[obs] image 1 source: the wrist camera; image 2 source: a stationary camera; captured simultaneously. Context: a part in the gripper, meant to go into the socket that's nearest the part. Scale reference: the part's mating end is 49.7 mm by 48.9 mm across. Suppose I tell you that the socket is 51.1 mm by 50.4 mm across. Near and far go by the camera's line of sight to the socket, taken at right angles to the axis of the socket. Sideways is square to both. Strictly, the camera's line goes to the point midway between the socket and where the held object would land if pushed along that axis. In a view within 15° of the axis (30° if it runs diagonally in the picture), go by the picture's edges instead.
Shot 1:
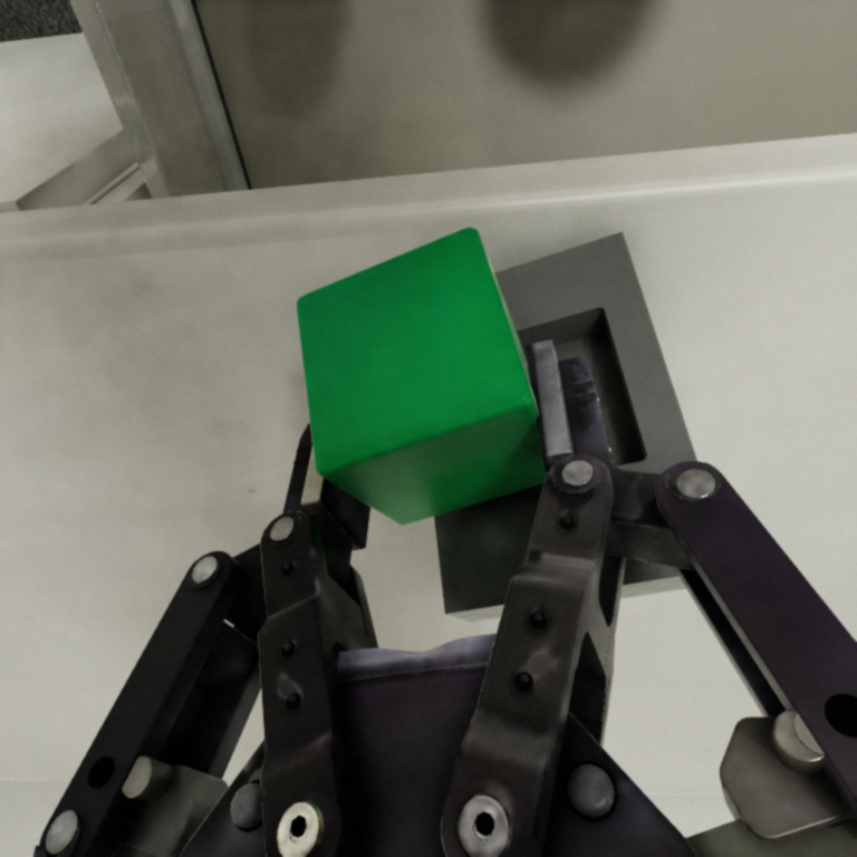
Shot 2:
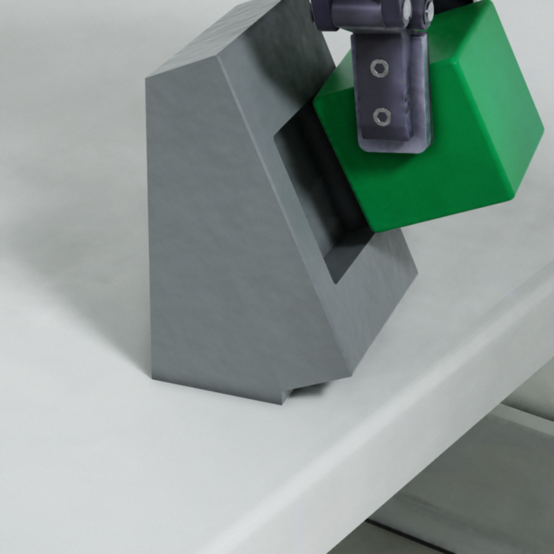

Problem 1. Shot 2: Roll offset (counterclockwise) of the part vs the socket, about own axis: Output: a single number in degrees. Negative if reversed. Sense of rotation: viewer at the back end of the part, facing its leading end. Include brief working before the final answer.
Across its leading end, its midline runs from [332, 68] to [392, 200]
Matched to the socket, that would run from [335, 66] to [390, 203]
So it's rolled about 5° counterclockwise
Final answer: +5
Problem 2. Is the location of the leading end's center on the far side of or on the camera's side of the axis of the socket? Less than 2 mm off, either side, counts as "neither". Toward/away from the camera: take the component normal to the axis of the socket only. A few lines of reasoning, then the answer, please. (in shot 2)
Shot 2: leading end at [363, 135], socket at [330, 181]
Shot 1: leading end at [460, 426], socket at [538, 399]
Let g be the gap along the axis, d the offset away from shot 2's camera, and s the offset downward in shot 2
s ≈ -11.3 mm
In shot 2 it looks 14.0 mm out along the axis: 0.9 g + 0.43 d = 14.0
In shot 1 it looks -24.0 mm across the axis (right is positive): -0.9 d + 0.44 s = -24.0
Solving: g = 5.5 mm, d = 21.1 mm
Final answer: far side
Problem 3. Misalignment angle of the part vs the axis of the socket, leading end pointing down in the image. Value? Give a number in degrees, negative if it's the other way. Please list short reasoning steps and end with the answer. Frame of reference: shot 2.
Leading end at [363, 135]
30 mm back along its center line: [446, 112]
If it were straight, that would be at [446, 112]
The difference has a component of 0.4 px down in the image
At about 3.17 px/mm, that's 0.4 / 3.17 = 0.1 mm
Its back end leans asin(0.1 / 30) = 0° that way
Final answer: 0
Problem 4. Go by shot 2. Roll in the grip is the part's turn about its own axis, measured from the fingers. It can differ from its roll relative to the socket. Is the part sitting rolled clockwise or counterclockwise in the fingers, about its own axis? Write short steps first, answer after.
Across its leading end, its midline runs from [332, 68] to [392, 200]
Square in the fingers, that would run from [335, 65] to [389, 204]
So it's rolled about 7° counterclockwise
Final answer: counterclockwise
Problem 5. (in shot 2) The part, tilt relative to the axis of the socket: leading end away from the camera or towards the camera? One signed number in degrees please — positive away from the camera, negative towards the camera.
+1
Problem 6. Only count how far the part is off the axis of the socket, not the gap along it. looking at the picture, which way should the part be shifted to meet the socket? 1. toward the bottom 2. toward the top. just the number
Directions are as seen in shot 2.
1
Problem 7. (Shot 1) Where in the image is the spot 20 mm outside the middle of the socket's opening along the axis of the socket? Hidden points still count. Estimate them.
[524, 368]
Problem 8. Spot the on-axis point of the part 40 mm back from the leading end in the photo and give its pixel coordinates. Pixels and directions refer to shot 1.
[412, 363]
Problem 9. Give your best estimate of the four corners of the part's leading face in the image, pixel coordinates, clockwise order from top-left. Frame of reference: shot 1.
[373, 384], [517, 331], [565, 478], [399, 528]
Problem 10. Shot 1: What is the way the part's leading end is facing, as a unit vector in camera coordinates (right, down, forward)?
[0.33, 0.38, 0.87]
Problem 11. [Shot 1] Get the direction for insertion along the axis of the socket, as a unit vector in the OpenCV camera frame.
[0.35, 0.37, 0.86]
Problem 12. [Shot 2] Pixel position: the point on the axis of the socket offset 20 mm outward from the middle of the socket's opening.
[387, 166]
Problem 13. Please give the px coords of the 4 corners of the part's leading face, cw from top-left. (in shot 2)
[354, 38], [411, 166], [371, 237], [309, 101]
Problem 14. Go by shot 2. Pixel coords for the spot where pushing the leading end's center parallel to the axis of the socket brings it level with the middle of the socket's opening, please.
[348, 140]
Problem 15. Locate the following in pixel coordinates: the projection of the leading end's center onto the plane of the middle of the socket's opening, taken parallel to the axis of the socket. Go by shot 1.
[465, 433]
